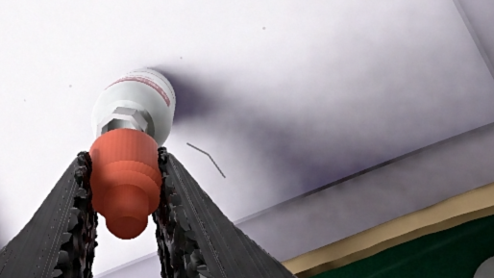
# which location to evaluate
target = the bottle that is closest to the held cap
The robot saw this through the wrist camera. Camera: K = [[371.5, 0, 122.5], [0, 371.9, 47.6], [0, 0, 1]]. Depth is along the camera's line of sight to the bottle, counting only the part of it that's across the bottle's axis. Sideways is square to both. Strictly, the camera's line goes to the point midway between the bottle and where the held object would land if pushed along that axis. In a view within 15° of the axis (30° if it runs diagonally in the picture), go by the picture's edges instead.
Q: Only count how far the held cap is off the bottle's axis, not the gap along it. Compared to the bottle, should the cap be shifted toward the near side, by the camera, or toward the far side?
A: Toward the near side, 0.9 mm.
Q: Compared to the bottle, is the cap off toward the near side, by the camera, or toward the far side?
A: Toward the far side, 0.9 mm.
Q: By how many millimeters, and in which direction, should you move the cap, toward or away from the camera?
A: 0.9 mm toward the camera
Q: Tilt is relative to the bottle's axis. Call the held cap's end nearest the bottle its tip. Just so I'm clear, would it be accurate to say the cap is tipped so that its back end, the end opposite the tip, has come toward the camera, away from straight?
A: No
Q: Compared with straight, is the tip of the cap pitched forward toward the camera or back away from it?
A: The tip is pitched forward toward the camera.
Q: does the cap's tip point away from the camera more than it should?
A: no
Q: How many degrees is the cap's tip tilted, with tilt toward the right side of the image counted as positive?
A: -17°
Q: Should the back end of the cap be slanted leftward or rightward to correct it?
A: It should be slanted leftward.
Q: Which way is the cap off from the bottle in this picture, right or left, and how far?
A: Right, 3.6 mm
